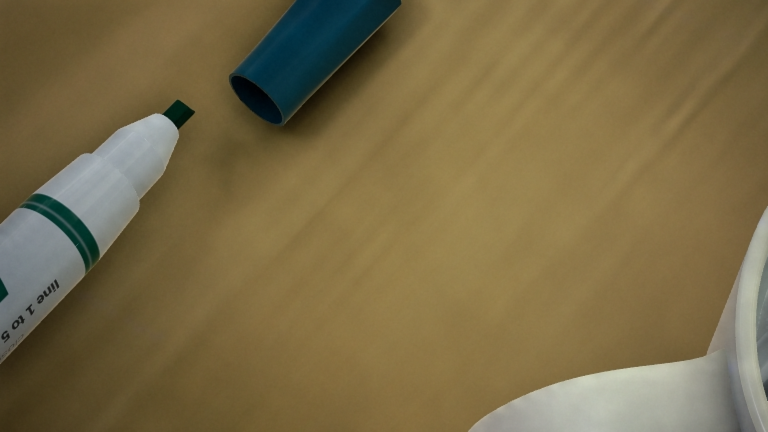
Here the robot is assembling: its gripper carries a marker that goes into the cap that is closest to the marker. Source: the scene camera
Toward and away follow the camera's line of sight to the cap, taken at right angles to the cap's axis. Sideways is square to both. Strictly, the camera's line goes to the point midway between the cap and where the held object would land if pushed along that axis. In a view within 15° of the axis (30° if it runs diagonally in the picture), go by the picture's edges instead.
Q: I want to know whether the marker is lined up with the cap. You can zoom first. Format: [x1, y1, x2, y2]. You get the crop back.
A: [10, 0, 280, 270]
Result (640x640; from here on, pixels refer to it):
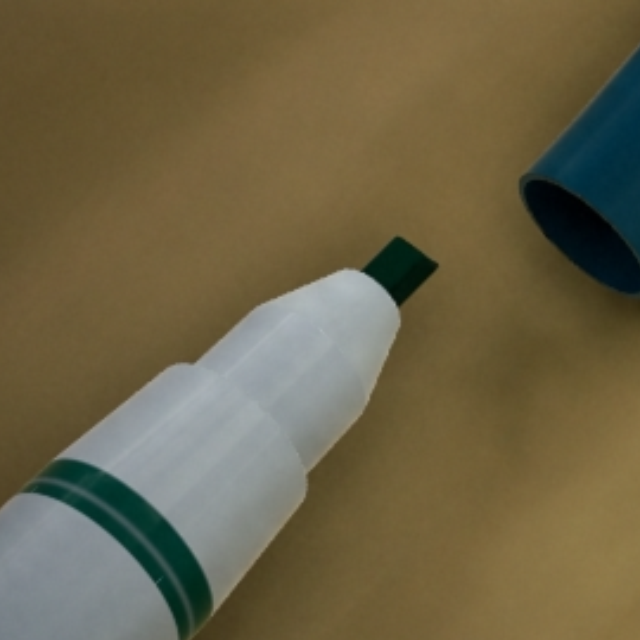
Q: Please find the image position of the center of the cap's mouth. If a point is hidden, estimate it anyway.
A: [584, 236]
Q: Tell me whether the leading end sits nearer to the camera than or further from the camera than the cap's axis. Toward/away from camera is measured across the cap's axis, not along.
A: nearer
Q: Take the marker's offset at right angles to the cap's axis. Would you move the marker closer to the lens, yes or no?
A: No
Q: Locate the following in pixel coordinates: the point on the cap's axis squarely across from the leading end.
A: [494, 333]
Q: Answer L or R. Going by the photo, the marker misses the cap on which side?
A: L
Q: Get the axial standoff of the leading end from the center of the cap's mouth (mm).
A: 12 mm
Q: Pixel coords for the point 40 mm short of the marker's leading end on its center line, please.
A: [107, 568]
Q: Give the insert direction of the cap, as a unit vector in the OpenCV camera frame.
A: [0.63, -0.70, 0.33]
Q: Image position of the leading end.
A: [428, 246]
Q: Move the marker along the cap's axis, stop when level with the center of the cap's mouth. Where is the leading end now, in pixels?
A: [519, 149]
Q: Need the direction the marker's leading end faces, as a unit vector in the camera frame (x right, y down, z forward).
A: [0.60, -0.65, 0.47]
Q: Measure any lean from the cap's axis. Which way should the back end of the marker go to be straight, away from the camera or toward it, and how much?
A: Away from the camera, 9.0 degrees.
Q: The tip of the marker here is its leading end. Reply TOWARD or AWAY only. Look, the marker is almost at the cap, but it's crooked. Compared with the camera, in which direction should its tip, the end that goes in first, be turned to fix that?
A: TOWARD
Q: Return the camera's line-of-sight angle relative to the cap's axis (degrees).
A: 70.8°
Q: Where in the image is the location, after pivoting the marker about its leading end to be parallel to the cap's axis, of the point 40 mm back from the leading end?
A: [99, 595]
